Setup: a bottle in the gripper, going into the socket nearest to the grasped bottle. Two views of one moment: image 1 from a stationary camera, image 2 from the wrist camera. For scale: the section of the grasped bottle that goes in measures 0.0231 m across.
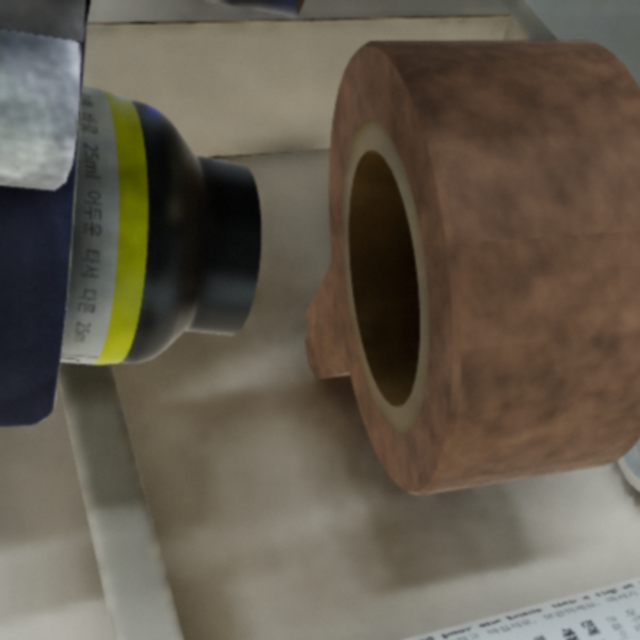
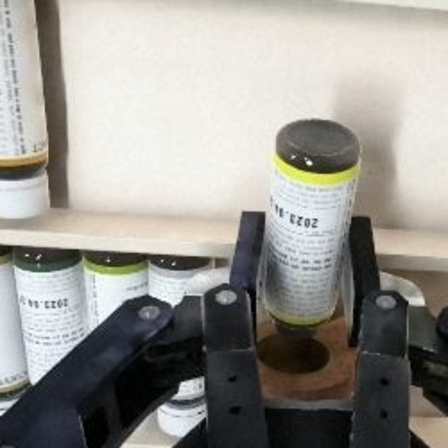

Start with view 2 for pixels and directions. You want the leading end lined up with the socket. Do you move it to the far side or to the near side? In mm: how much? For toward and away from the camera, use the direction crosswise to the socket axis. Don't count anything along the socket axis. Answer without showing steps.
5.3 mm to the far side
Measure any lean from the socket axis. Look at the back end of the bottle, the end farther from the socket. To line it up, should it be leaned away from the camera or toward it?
Away
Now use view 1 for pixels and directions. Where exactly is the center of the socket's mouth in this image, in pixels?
(381, 283)
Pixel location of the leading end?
(234, 251)
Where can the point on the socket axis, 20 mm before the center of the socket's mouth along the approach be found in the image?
(188, 300)
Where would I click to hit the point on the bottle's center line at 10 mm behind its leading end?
(127, 236)
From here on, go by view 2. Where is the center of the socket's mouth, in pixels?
(292, 352)
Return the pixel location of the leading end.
(297, 322)
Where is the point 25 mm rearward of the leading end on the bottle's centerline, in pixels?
(303, 265)
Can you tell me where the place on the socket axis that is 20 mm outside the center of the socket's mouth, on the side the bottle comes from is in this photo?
(298, 302)
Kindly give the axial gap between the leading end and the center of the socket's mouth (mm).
15.2
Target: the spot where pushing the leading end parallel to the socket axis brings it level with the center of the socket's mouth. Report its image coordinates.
(292, 360)
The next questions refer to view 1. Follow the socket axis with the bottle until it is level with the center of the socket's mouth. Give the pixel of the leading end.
(384, 240)
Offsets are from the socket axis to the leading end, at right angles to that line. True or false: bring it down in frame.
True
